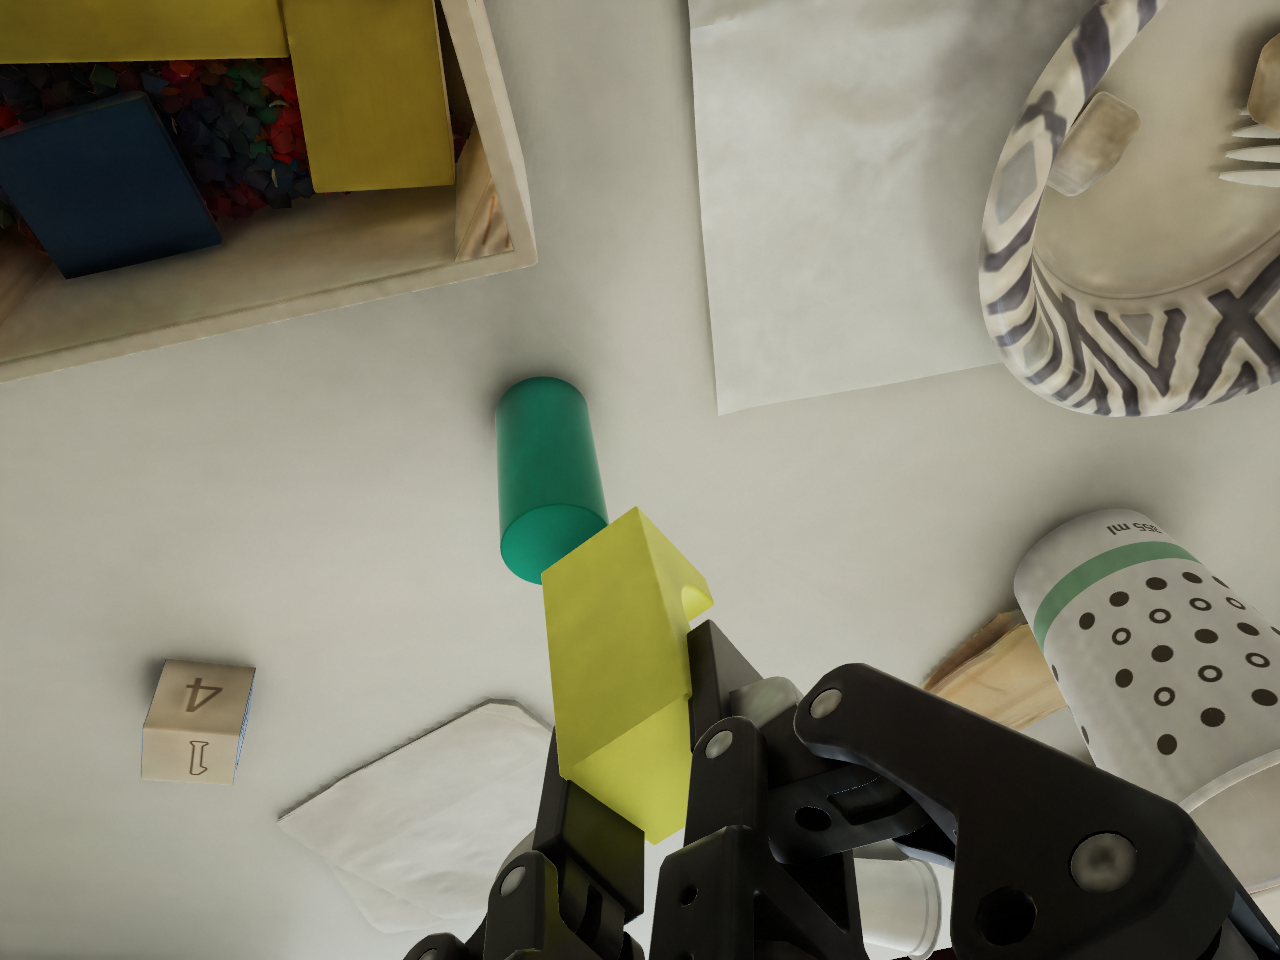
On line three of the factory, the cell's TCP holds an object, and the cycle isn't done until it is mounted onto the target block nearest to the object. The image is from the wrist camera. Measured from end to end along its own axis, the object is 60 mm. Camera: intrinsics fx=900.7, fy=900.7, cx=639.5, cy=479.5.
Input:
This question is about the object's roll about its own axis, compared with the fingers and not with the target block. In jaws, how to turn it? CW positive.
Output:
-2°
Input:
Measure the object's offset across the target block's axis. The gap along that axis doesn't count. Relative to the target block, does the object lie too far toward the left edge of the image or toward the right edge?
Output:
It lies too far toward the right edge.
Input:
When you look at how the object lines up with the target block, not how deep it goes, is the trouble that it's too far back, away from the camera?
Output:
No
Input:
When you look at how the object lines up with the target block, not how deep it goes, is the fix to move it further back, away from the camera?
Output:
Yes
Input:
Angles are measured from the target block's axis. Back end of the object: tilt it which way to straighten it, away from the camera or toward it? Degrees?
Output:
Away from the camera, 7°
